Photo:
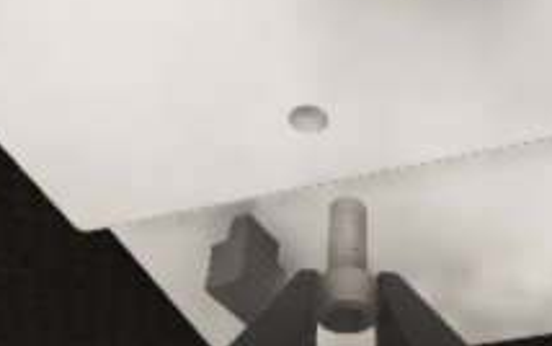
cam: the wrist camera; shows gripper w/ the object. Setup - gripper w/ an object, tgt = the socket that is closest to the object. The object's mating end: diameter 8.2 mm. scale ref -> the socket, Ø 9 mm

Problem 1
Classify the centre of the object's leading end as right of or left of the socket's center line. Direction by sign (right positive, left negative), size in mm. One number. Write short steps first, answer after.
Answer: Leading end at [348, 209], socket at [308, 120]
Gap along the axis ≈ 25.2 mm
Pushed straight in, it lands at [350, 128]
Its miss has a component of 41.8 px right
Scale that way ≈ 4.22 px/mm
Offset = 41.8 / 4.22 = 9.9 mm
So: 9.9

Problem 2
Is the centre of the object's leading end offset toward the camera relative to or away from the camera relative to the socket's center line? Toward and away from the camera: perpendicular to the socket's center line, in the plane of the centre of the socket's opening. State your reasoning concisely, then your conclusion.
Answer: Leading end at [348, 209], socket at [308, 120]
Gap along the axis ≈ 25.2 mm
Pushed straight in, it lands at [350, 128]
Its miss has a component of 5.8 px away from the camera
Scale that way ≈ 3.07 px/mm
Offset = 5.8 / 3.07 = 1.9 mm
So: Away
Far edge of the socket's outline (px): [308, 134]
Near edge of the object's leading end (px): [349, 196]
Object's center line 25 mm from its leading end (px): [347, 304]
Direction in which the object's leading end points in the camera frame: [-0.02, -0.77, 0.64]
